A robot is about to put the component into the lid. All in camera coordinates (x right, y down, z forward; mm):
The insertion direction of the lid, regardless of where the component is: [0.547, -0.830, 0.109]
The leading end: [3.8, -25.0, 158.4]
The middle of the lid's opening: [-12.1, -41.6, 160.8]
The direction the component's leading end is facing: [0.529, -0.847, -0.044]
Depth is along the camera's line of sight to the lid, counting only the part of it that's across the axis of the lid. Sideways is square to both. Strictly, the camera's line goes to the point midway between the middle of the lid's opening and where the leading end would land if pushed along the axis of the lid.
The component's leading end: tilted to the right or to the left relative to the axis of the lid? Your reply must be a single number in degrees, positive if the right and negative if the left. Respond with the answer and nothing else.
-3
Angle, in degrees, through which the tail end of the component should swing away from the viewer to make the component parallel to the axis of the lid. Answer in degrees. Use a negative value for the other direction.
-9
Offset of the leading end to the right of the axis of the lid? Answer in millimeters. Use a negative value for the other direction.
+22
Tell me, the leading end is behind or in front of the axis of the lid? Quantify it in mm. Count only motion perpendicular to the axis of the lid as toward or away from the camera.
In front, 5 mm
